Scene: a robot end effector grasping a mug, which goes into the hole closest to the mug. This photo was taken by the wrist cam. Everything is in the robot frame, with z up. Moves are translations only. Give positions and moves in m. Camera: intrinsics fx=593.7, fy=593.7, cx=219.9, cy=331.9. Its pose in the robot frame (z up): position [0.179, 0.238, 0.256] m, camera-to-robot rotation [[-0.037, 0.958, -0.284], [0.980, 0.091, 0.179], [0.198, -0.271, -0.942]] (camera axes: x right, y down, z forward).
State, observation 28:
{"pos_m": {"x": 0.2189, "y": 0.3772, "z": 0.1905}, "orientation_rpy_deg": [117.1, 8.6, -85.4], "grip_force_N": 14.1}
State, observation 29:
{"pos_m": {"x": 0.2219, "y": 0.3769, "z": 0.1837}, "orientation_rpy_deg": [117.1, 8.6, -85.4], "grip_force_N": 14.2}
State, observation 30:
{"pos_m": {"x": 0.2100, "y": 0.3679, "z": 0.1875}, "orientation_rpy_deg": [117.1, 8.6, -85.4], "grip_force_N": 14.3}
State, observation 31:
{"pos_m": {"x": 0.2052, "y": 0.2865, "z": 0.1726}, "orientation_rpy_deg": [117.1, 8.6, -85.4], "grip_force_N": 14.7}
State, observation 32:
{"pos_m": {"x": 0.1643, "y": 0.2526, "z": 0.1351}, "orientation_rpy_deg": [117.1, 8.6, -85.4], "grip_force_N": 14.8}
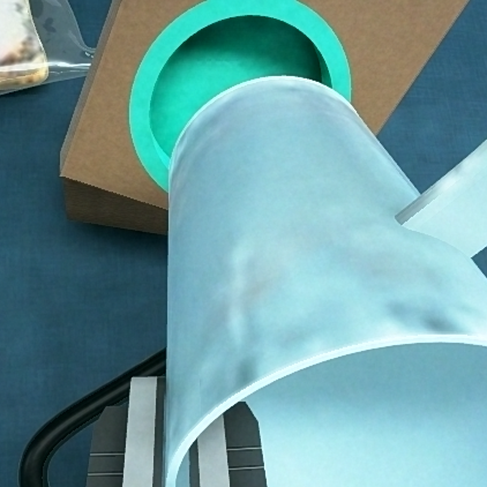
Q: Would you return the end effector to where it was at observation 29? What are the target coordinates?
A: {"x": 0.2219, "y": 0.3769, "z": 0.1837}
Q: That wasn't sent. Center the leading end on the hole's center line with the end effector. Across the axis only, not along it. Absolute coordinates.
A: {"x": 0.1629, "y": 0.2508, "z": 0.1380}
